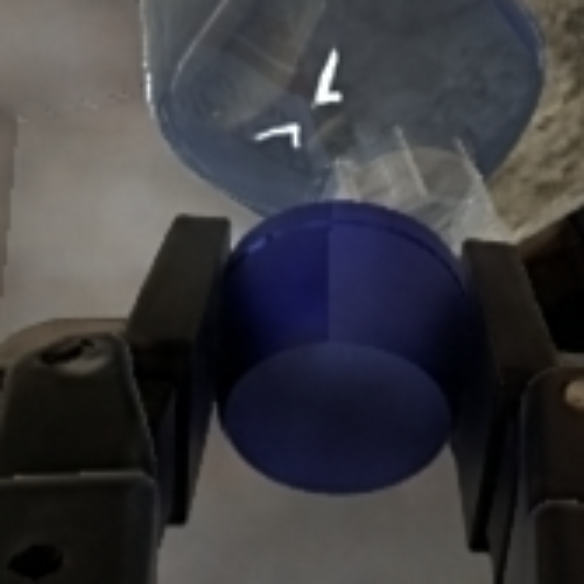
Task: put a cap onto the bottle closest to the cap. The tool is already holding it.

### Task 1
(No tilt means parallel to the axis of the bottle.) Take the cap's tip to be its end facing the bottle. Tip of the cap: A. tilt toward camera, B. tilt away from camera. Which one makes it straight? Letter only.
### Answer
A
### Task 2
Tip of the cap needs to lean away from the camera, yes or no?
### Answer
No
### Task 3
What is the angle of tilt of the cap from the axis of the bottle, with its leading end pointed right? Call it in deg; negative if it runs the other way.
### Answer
11
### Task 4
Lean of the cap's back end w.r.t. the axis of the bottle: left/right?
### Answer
left
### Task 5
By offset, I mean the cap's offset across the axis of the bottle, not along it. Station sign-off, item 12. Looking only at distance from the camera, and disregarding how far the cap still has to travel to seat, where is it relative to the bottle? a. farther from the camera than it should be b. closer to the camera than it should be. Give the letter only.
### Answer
b
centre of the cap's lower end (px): (343, 295)
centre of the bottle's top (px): (427, 266)
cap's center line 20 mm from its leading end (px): (338, 414)
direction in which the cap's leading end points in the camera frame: [-0.01, -0.60, 0.80]
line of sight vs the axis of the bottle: 44 degrees
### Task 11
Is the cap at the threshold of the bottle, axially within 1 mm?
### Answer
no
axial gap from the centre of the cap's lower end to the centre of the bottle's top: 9.0 mm
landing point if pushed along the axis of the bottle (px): (331, 250)
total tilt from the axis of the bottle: 12 degrees
